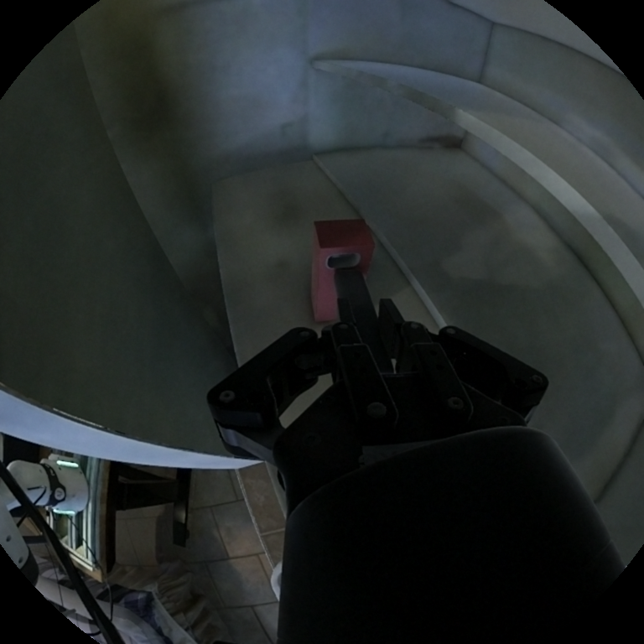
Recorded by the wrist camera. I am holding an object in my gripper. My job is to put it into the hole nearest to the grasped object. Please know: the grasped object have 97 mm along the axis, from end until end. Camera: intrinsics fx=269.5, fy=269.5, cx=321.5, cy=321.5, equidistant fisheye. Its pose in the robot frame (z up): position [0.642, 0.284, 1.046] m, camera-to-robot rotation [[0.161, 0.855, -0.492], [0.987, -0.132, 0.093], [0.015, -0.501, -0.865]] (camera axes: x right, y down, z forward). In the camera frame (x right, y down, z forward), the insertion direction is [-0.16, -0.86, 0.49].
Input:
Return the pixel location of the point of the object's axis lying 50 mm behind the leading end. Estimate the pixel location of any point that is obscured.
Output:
(360, 321)
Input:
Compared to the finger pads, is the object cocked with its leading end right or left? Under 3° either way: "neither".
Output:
Left
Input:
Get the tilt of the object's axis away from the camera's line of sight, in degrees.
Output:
41.0°
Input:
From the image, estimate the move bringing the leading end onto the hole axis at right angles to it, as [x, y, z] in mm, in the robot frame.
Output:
[0.0, -3.7, 13.6]
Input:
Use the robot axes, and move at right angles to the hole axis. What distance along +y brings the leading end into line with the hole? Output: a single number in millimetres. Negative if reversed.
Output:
-4
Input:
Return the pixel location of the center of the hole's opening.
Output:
(343, 260)
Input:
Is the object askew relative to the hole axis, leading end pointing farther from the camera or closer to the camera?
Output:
Farther
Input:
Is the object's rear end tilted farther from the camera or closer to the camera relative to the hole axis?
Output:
Closer
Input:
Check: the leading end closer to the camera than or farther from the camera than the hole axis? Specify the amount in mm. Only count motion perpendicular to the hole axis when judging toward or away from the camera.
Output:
Farther, 14 mm
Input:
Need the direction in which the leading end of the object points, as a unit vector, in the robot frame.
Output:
[-0.98, 0.05, -0.18]
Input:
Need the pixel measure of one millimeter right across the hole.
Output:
1.3
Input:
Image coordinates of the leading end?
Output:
(347, 274)
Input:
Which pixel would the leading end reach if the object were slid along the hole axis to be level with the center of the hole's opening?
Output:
(346, 271)
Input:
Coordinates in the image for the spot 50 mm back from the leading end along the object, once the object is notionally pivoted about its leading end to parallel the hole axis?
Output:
(362, 328)
